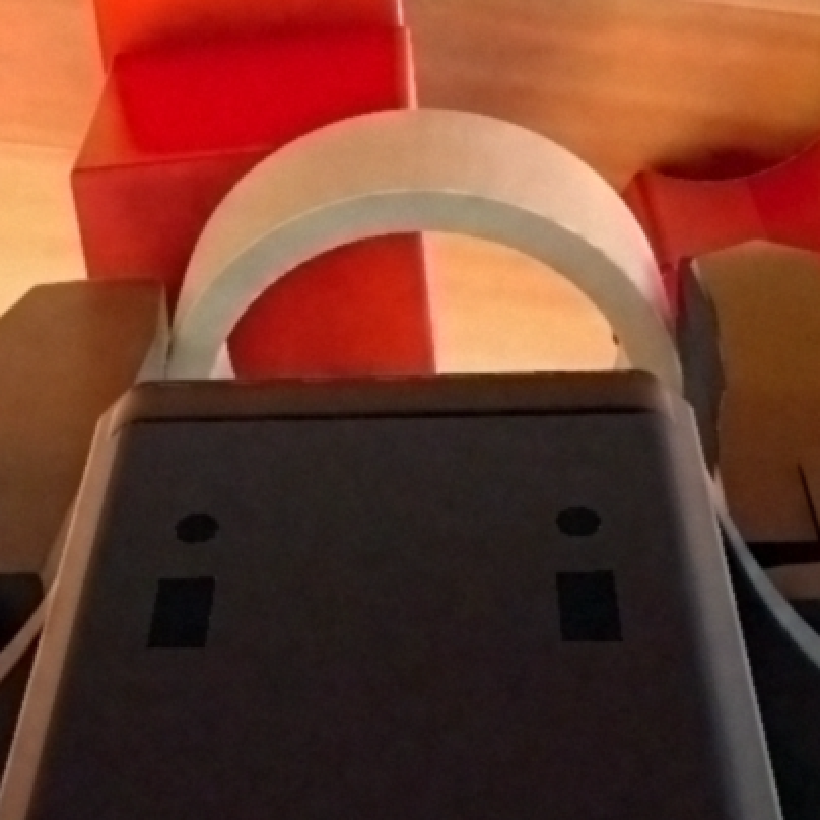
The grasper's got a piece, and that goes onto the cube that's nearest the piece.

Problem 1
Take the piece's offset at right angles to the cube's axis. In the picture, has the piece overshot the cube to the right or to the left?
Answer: It has overshot to the right.
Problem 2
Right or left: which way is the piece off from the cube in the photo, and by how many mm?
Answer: Right, 14 mm
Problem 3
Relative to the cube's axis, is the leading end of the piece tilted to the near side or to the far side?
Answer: Near side
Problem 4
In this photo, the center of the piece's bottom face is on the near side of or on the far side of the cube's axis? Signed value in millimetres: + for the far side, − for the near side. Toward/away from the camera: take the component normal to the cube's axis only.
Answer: -1
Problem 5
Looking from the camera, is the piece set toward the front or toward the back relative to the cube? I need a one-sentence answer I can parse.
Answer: It is set toward the front.
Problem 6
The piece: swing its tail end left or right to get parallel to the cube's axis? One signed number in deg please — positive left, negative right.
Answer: 0
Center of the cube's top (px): [259, 311]
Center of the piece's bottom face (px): [421, 327]
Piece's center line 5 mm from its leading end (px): [421, 358]
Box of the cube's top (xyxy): [64, 139, 444, 470]
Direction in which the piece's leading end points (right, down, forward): [0.04, -0.43, 0.90]
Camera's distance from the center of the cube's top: 17.2 cm
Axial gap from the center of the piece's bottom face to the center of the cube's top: 4 mm
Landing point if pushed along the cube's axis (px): [421, 308]
